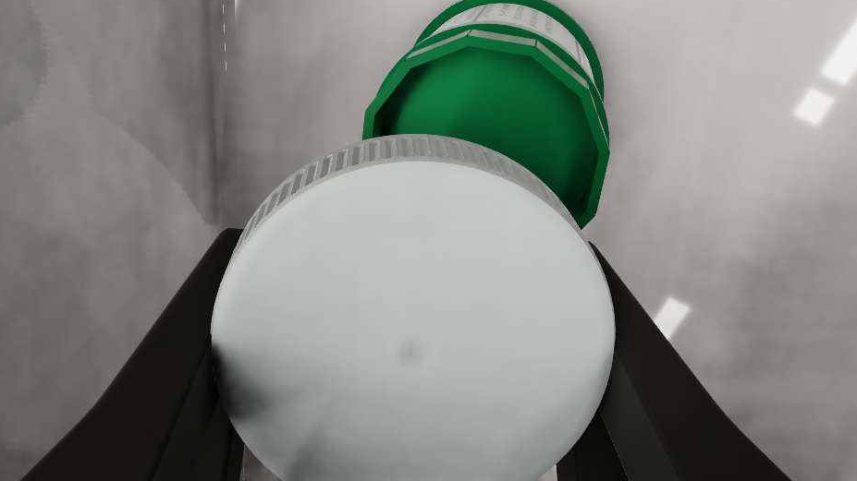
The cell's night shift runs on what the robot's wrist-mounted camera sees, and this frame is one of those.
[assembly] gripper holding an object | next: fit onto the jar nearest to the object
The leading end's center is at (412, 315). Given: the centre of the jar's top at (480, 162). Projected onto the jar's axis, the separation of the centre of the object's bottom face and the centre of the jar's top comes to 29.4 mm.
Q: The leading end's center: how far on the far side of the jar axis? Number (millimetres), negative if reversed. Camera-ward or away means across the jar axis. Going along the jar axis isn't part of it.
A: 10

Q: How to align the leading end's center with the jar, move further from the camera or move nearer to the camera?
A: nearer

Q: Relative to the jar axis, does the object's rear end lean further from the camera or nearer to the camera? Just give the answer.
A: nearer

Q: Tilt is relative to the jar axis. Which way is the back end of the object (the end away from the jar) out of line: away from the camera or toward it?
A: Toward it
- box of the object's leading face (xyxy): [224, 133, 595, 471]
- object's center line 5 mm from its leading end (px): (414, 336)
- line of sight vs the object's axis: 26 degrees
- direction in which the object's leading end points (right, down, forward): [-0.06, -0.32, 0.94]
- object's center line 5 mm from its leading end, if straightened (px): (404, 337)
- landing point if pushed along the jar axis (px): (446, 221)
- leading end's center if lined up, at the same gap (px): (456, 242)
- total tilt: 12 degrees
